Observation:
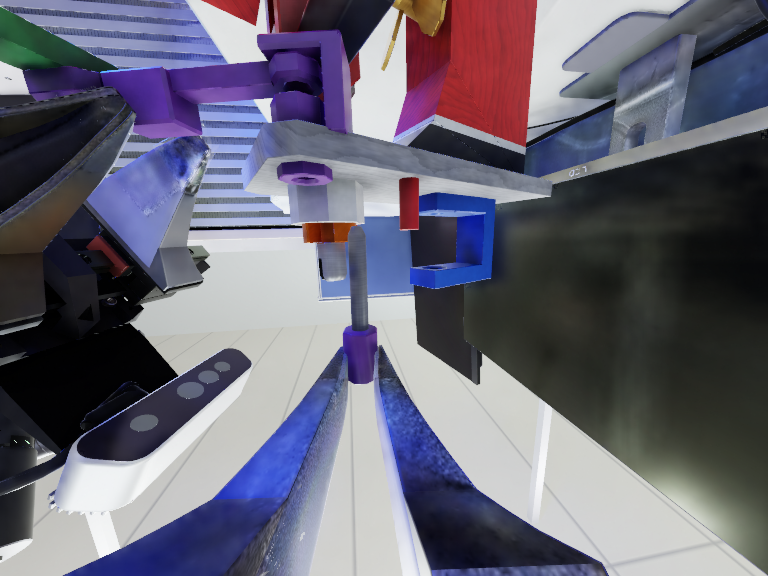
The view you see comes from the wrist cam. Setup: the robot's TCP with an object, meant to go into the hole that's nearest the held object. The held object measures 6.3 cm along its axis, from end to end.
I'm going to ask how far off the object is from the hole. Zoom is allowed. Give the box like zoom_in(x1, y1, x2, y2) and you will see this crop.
zoom_in(260, 160, 450, 350)
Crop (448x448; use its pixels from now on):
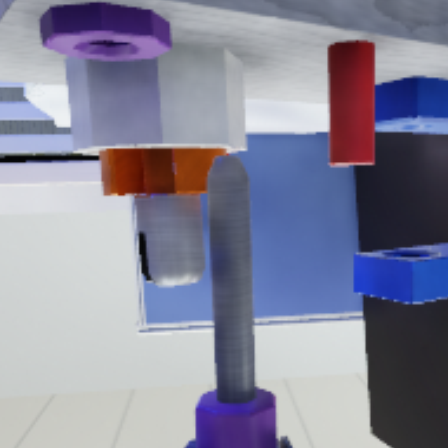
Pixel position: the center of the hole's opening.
[108, 48]
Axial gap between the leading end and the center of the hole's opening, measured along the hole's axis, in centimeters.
1.67 cm
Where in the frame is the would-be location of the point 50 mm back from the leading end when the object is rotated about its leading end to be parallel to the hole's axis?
[240, 442]
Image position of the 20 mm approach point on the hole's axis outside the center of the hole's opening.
[119, 179]
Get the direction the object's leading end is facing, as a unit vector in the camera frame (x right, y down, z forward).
[-0.02, -0.98, -0.19]
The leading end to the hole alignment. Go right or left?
Left
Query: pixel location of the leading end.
[227, 156]
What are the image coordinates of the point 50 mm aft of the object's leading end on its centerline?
[238, 443]
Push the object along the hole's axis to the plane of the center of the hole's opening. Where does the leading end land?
[222, 46]
